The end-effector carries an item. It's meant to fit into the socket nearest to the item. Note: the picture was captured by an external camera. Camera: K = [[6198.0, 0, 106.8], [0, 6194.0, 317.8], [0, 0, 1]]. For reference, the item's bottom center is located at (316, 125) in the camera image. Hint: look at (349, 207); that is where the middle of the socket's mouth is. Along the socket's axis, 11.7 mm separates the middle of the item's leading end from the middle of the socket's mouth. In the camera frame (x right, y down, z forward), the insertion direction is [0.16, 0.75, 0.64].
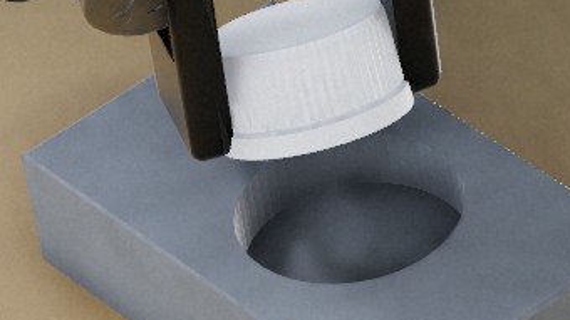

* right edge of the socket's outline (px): (464, 187)
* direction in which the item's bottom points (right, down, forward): [0.25, 0.93, 0.28]
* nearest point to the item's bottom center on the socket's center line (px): (339, 149)
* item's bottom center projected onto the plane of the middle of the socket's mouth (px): (326, 182)
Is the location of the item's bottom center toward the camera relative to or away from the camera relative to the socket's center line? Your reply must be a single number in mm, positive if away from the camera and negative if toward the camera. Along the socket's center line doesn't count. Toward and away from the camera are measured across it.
7.0
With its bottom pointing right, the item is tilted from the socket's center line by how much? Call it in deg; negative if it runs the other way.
5
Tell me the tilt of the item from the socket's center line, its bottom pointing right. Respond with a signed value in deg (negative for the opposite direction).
5
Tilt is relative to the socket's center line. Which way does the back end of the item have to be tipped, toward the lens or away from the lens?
Toward the lens
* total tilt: 24 deg
